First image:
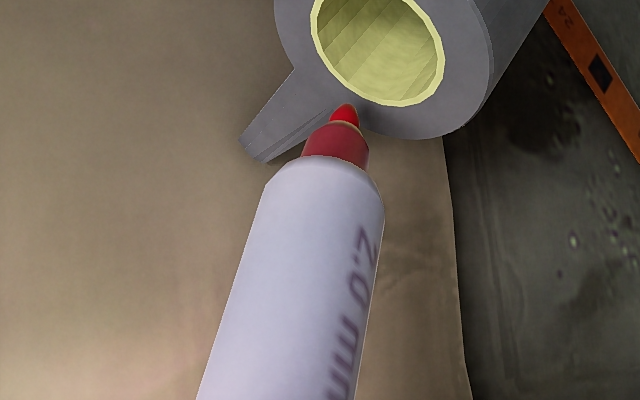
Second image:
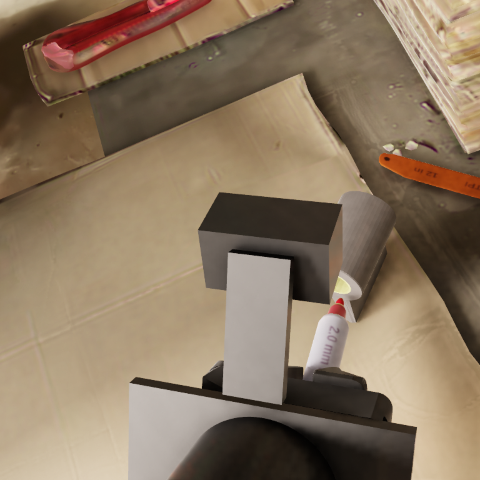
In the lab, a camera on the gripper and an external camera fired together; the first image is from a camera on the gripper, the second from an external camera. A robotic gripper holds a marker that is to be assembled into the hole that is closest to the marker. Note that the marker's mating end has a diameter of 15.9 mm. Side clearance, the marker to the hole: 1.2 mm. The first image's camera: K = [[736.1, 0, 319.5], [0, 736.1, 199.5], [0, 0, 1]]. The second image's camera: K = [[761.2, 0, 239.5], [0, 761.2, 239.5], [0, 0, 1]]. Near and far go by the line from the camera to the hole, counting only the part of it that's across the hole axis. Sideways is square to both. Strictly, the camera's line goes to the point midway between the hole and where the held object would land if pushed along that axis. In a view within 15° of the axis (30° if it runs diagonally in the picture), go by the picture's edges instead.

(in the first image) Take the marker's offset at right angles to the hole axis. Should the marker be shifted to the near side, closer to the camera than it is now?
Yes
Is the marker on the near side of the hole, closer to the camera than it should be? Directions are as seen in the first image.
No
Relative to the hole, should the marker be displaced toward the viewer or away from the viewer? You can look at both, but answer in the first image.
Toward the viewer
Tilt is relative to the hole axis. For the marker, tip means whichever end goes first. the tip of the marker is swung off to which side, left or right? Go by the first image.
left
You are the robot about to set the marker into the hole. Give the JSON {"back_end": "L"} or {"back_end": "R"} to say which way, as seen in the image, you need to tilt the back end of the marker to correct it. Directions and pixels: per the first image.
{"back_end": "L"}
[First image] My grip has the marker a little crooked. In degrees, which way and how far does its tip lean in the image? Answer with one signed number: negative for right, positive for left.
16°
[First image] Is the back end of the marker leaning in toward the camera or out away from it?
toward
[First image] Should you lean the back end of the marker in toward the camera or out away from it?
away
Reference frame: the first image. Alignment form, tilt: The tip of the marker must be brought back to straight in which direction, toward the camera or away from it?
The tip must be brought back 11° toward the camera.
